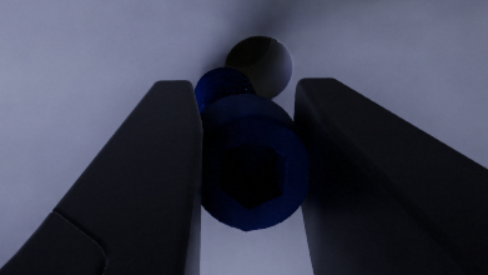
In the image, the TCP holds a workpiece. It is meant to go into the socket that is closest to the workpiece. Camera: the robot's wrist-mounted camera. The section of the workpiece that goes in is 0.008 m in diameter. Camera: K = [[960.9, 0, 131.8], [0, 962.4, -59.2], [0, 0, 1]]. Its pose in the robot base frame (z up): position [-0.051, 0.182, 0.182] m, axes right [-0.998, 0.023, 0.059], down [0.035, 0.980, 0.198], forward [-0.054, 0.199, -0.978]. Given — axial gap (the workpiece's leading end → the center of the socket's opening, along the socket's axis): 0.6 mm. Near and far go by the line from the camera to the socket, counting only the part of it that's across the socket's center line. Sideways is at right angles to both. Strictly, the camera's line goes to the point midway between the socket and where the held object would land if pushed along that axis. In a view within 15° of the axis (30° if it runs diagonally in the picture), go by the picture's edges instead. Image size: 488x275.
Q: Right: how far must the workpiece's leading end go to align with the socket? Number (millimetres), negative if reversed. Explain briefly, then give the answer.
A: Leading end at (223, 95), socket at (258, 69)
Gap along the axis ≈ 0.6 mm
Pushed straight in, it lands at (222, 94)
Its miss has a component of 43.4 px left
Scale that way ≈ 7.52 px/mm
Offset = 43.4 / 7.52 = 5.8 mm
Answer: 5.8
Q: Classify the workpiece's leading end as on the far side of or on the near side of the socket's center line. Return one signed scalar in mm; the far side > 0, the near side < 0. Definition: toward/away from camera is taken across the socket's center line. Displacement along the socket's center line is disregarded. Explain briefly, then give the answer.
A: Leading end at (223, 95), socket at (258, 69)
Gap along the axis ≈ 0.6 mm
Pushed straight in, it lands at (222, 94)
Its miss has a component of 6.2 px to the far side
Scale that way ≈ 7.08 px/mm
Offset = 6.2 / 7.08 = 0.9 mm
Answer: 0.9
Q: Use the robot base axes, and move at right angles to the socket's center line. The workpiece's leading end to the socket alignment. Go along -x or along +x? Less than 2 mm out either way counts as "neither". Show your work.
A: Move right ≈ 5.8 mm, along [-0.91, -0.42, 0.00]
Move to the far side ≈ -0.9 mm, along [-0.42, 0.91, 0.00]
x: 5.8 × -0.91 + -0.9 × -0.42 = -4.9 mm
Answer: -x
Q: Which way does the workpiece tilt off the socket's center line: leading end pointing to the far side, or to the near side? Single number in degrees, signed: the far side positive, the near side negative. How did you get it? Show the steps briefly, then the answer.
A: Leading end at (223, 95)
20 mm back along its center line: (242, 146)
If it were straight, that would be at (250, 158)
The difference has a component of 14.4 px to the near side
At about 8.28 px/mm, that's 14.4 / 8.28 = 1.7 mm
Its rear end leans asin(1.7 / 20) = 5° that way, so its leading end points to the far side
Answer: 5
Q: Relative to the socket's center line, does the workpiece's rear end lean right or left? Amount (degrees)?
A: 0°
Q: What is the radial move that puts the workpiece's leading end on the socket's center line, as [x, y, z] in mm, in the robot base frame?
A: [-4.9, -3.2, 0.0]
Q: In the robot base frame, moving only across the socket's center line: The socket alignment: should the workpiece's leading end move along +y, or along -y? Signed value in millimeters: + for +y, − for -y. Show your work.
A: Move right ≈ 5.8 mm, along [-0.91, -0.42, 0.00]
Move to the far side ≈ -0.9 mm, along [-0.42, 0.91, 0.00]
y: 5.8 × -0.42 + -0.9 × 0.91 = -3.3 mm
Answer: -3.3
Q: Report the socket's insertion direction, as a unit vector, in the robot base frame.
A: [0.00, 0.00, -1.00]
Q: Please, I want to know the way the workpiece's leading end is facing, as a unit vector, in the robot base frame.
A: [-0.04, 0.08, -1.00]
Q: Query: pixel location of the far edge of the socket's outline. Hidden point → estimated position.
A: (272, 98)
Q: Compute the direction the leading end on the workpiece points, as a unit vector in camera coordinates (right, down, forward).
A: [-0.01, -0.12, 0.99]
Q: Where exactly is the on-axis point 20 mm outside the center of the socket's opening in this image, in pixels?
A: (291, 127)
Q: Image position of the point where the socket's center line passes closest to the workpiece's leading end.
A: (259, 70)
